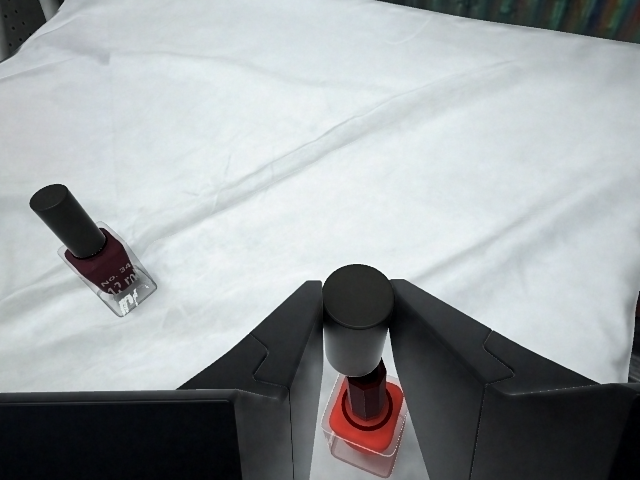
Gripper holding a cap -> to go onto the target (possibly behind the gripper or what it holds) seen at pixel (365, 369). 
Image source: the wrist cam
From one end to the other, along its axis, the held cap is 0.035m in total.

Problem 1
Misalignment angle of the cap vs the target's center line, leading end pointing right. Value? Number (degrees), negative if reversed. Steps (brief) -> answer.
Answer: Leading end at [353, 348]
30 mm back along its center line: [357, 303]
If it were straight, that would be at [348, 295]
The difference has a component of 8.2 px right
At about 4.2 px/mm, that's 8.2 / 4.2 = 2.0 mm
Its rear end leans asin(2.0 / 30) = 4° that way, so its leading end points left
So: -4
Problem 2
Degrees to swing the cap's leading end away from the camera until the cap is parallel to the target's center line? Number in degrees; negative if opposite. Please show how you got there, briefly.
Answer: Leading end at [353, 348]
30 mm back along its center line: [357, 303]
If it were straight, that would be at [348, 295]
The difference has a component of 8.2 px towards the camera
At about 3.63 px/mm, that's 8.2 / 3.63 = 2.3 mm
Its rear end leans asin(2.3 / 30) = 4° that way, so its leading end points away from the camera
So: -4
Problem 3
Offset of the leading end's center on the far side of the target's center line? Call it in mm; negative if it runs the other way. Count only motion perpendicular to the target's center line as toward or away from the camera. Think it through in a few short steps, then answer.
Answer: Leading end at [353, 348], target at [365, 369]
Gap along the axis ≈ 6.2 mm
Pushed straight on, it lands at [354, 357]
Its miss has a component of 12.4 px away from the camera
Scale that way ≈ 3.17 px/mm
Offset = 12.4 / 3.17 = 3.9 mm
So: +3.9
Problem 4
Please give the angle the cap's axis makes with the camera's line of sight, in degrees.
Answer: 21 degrees
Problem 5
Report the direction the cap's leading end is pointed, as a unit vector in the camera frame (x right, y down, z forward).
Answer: [0.04, 0.57, 0.82]
